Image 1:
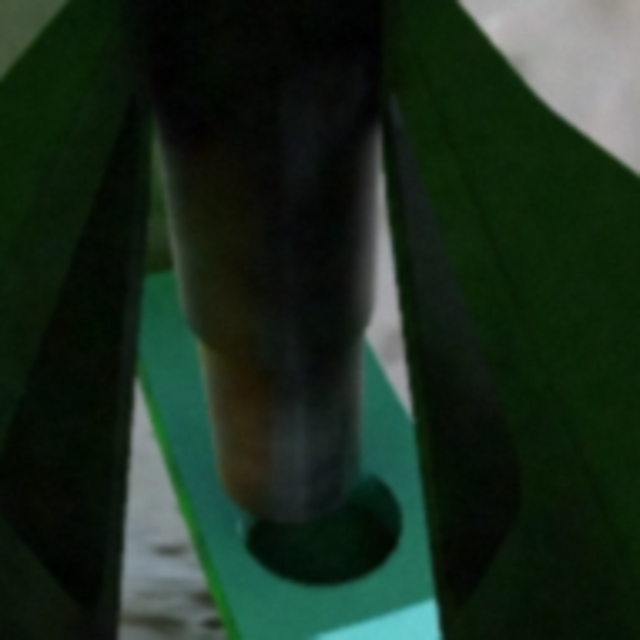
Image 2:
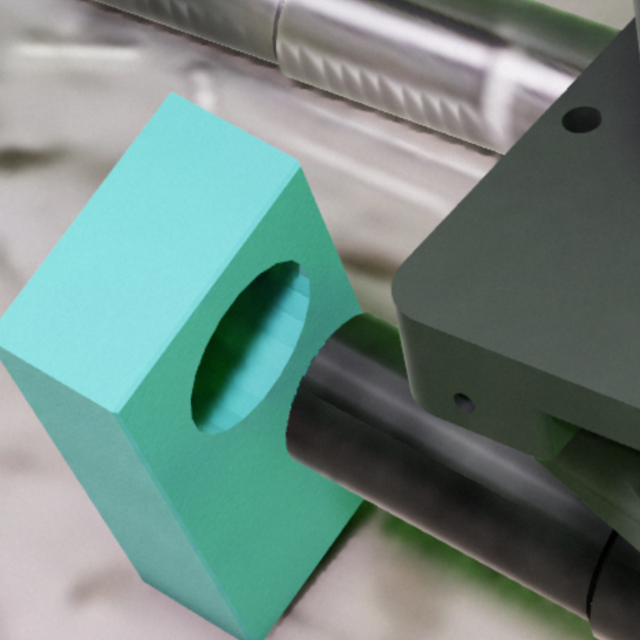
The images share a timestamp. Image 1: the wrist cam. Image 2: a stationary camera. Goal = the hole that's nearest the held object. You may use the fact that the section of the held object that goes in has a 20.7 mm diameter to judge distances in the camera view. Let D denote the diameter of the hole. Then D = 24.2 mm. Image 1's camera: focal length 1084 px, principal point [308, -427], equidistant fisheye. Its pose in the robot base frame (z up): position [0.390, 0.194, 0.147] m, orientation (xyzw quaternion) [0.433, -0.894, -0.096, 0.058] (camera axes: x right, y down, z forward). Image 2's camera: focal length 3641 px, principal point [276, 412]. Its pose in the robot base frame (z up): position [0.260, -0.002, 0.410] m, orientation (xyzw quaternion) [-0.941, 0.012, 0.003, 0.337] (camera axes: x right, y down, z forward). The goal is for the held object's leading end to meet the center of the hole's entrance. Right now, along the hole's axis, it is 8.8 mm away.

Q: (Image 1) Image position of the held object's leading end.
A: [289, 468]

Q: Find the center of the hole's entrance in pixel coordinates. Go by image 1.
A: [320, 520]

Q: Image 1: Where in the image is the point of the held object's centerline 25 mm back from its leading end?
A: [284, 385]

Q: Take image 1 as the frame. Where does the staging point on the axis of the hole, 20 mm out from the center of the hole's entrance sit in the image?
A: [322, 462]

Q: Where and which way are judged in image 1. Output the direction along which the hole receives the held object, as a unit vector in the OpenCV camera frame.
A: [-0.01, 0.98, 0.22]

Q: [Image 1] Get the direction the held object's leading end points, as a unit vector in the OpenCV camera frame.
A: [0.02, 0.97, 0.23]

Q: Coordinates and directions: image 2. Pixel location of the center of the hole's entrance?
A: [251, 348]

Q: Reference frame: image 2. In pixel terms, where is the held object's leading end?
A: [329, 385]

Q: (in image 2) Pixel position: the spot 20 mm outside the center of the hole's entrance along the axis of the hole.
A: [380, 422]

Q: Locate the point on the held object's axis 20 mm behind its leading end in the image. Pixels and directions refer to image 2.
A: [461, 455]

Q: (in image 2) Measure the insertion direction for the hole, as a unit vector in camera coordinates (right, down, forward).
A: [-0.80, -0.46, 0.39]

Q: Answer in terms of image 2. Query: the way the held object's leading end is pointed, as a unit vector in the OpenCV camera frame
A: [-0.81, -0.44, 0.39]

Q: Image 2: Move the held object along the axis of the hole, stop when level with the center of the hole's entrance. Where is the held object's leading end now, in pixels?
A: [273, 353]

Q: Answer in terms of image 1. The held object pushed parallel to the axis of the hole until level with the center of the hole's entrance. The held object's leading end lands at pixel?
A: [289, 493]

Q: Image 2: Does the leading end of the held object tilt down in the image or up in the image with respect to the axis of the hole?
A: down

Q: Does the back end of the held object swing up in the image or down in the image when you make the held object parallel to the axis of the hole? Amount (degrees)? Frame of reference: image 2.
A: 2 degrees down

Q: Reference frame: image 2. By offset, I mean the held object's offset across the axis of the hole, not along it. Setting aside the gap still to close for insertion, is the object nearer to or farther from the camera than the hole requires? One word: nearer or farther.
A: farther

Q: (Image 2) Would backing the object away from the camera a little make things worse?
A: Yes

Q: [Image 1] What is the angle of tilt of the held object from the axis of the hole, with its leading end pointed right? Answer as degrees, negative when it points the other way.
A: 1
